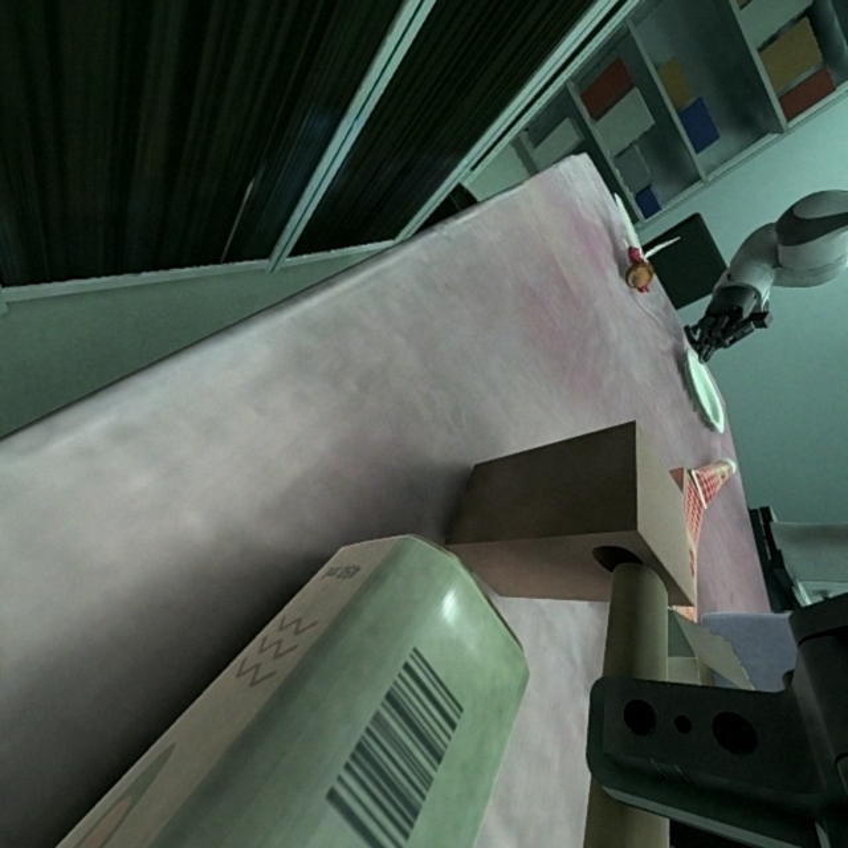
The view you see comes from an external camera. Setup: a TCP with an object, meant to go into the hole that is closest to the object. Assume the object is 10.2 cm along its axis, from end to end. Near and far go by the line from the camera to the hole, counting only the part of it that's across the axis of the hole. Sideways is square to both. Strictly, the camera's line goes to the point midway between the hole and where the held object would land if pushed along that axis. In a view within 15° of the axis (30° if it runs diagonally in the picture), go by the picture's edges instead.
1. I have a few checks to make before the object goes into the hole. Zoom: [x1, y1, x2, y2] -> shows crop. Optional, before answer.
[550, 470, 750, 670]
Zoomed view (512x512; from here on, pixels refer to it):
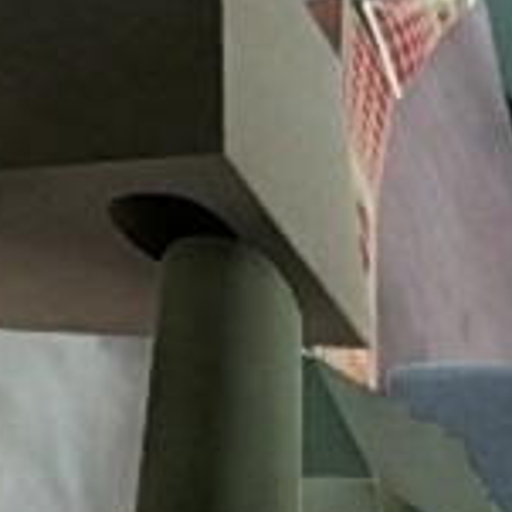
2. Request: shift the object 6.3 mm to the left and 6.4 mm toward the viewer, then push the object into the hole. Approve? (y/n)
No. Swing the object's back end 3° to the right and 6° away from the viewer, pivoting on its leading end. Then make that move, and slide it straight in.
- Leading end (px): (230, 276)
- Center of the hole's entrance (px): (175, 232)
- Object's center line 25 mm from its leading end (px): (220, 466)
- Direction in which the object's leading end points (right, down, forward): [0.46, -0.58, 0.68]
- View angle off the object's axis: 56°
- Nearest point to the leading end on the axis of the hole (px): (175, 242)
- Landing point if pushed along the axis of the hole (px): (230, 266)
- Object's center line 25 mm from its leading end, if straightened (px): (234, 481)
